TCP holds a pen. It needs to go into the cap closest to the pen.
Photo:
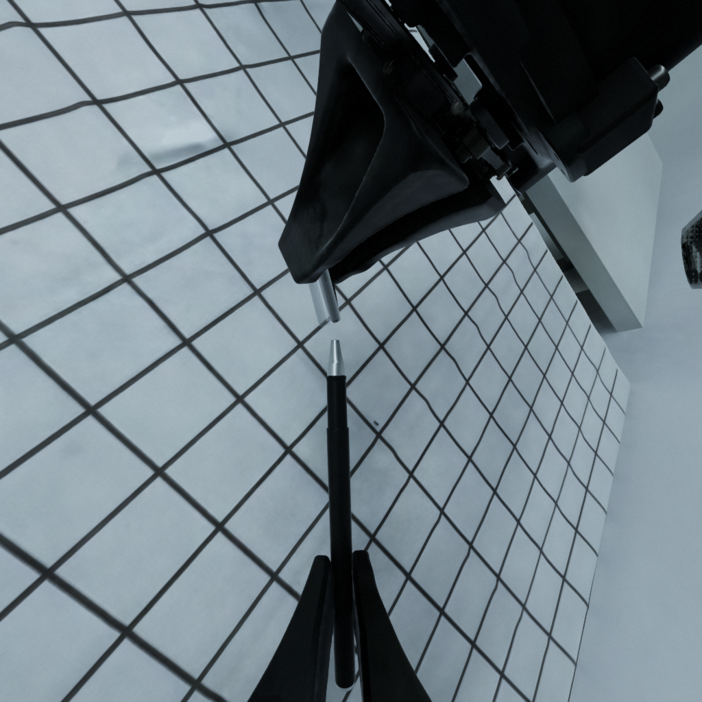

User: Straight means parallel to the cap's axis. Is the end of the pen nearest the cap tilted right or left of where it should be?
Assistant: right
